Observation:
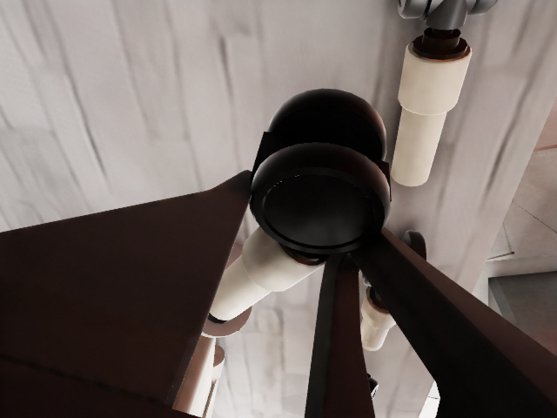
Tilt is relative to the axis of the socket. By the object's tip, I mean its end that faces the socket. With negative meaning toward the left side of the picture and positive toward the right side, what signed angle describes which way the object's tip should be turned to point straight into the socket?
+16°
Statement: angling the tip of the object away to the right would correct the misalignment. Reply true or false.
true
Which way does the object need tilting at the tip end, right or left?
Right
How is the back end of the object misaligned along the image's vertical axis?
Tilted up
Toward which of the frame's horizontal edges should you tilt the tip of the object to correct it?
Toward the top edge
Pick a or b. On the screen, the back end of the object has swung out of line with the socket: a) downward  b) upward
b
